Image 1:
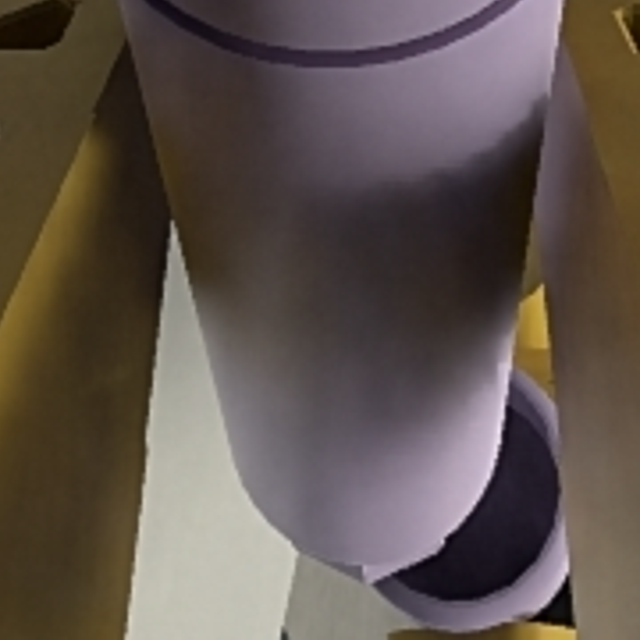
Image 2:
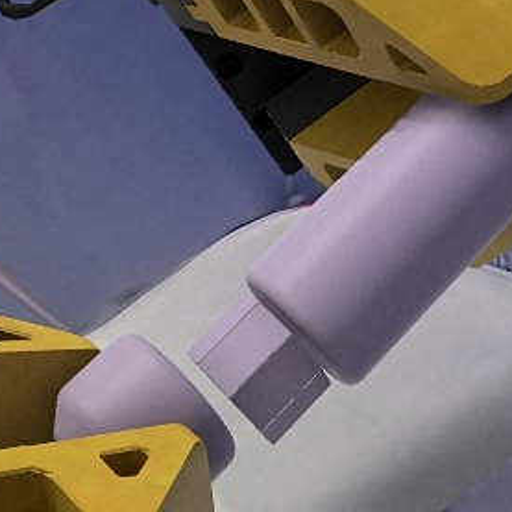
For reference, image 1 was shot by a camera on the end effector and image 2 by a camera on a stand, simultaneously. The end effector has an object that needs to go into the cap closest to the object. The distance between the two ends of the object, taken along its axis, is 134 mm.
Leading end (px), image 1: (366, 469)
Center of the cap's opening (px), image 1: (453, 477)
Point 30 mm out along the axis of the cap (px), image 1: (416, 401)
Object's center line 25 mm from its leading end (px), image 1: (361, 364)
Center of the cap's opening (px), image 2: (183, 390)
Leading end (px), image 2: (229, 399)
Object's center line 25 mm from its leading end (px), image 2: (356, 267)
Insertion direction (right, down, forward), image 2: [-0.69, 0.60, -0.41]
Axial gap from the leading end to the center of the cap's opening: 0.43 cm
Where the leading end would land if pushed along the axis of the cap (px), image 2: (205, 422)
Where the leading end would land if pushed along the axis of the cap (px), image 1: (373, 478)

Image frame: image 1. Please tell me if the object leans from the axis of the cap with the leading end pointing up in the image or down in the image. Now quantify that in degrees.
6° down

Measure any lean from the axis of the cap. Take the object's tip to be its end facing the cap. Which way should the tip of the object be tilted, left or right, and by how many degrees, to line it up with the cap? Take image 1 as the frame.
Right, 7 degrees

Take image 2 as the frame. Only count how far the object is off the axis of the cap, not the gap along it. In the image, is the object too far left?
No

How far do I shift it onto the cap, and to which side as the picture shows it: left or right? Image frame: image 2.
5.1 mm to the left

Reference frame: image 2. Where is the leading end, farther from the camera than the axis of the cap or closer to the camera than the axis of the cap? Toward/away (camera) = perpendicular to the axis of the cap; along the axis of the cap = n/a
Farther

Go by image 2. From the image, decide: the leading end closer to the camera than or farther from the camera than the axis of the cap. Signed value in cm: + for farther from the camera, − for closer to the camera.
0.48
